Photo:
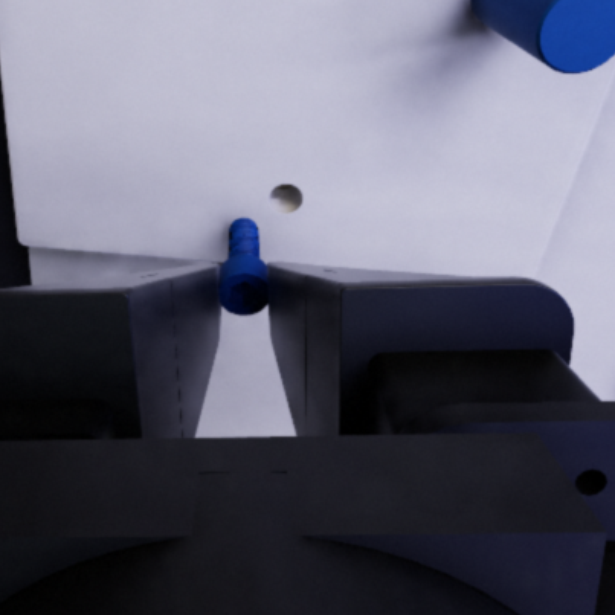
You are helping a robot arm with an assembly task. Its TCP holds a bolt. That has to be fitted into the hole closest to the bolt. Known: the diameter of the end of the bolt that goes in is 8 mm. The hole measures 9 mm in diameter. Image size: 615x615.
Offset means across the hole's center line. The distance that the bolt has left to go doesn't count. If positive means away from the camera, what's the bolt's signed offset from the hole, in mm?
+7.2 mm
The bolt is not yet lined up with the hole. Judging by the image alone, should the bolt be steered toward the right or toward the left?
Toward the right
